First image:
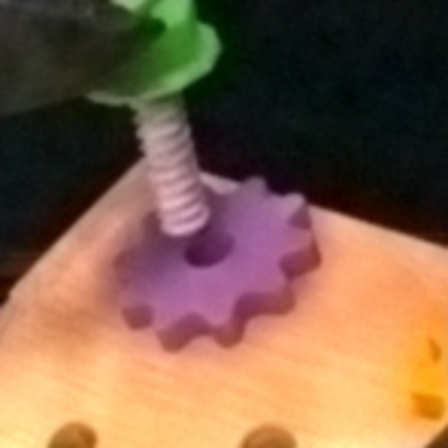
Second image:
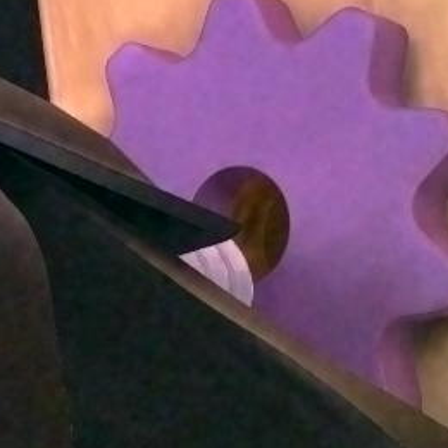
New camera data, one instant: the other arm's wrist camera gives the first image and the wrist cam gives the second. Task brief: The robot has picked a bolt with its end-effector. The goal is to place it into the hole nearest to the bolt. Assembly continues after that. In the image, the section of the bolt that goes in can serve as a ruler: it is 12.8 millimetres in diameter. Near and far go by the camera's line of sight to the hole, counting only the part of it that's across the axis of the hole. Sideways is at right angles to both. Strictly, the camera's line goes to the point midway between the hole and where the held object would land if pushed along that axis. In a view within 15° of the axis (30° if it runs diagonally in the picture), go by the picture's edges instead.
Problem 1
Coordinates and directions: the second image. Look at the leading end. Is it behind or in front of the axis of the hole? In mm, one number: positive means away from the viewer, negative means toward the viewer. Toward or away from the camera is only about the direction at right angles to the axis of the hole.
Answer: -1.6
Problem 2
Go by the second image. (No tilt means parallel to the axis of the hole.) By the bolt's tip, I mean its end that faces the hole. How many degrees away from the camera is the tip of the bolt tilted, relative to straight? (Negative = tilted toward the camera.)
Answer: -6.2°
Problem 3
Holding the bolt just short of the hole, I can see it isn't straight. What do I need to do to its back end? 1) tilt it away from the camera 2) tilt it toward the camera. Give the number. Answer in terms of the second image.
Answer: 2
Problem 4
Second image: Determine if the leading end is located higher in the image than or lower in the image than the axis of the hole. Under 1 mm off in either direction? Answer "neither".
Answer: lower
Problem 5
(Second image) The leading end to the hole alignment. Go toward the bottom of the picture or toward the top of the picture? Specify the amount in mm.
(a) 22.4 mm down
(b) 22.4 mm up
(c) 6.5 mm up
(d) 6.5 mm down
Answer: c
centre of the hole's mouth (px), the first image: (209, 248)
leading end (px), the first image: (184, 226)
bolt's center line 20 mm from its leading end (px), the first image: (167, 160)
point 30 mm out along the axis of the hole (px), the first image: (173, 155)
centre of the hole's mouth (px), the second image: (236, 225)
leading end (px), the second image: (220, 284)
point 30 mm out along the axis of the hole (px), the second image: (74, 210)
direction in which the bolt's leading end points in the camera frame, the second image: [0.69, 0.08, 0.72]
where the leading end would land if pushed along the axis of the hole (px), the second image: (244, 285)
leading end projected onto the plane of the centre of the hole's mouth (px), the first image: (190, 241)
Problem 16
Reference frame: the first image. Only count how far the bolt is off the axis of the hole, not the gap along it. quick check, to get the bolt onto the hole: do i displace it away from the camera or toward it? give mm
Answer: toward the camera, 5.5 mm
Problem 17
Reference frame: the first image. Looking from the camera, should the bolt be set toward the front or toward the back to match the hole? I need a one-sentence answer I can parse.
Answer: It should be set toward the front.
